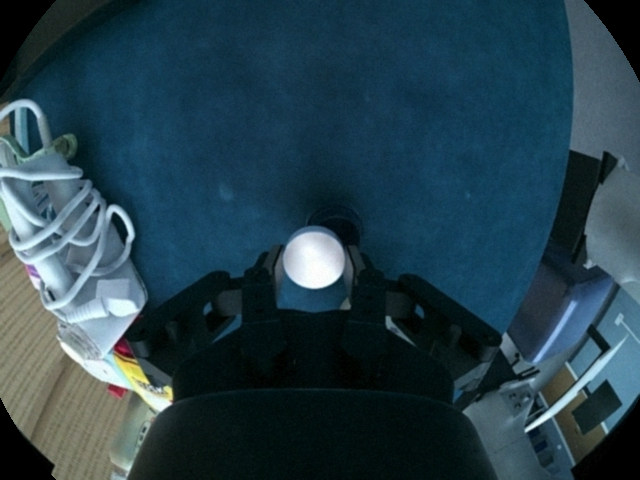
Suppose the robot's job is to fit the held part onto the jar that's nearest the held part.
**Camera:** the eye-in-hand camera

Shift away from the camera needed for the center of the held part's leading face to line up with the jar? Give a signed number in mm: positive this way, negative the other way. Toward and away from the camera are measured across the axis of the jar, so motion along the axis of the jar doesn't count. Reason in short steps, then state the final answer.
Leading end at (314, 254), jar at (336, 240)
Gap along the axis ≈ 3.6 mm
Pushed straight on, it lands at (314, 251)
Its miss has a component of 9.7 px away from the camera
Scale that way ≈ 1.29 px/mm
Offset = 9.7 / 1.29 = 7.5 mm
So: -7.5

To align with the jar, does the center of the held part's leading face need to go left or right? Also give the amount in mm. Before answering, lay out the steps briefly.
Leading end at (314, 254), jar at (336, 240)
Gap along the axis ≈ 3.6 mm
Pushed straight on, it lands at (314, 251)
Its miss has a component of 22.5 px left
Scale that way ≈ 1.48 px/mm
Offset = 22.5 / 1.48 = 15.2 mm
So: right, 15.2 mm

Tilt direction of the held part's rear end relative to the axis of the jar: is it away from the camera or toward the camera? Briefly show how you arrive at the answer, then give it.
Leading end at (314, 254)
10 mm back along its center line: (314, 260)
If it were straight, that would be at (314, 262)
The difference has a component of 1.9 px toward the camera
At about 1.33 px/mm, that's 1.9 / 1.33 = 1.4 mm
Its rear end leans asin(1.4 / 10) = 8° that way, so its leading end points away from the camera
So: toward
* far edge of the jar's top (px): (337, 262)
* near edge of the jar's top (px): (334, 215)
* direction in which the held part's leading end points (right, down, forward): [-0.01, -0.33, 0.94]
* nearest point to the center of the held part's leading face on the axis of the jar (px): (336, 242)
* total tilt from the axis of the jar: 8°
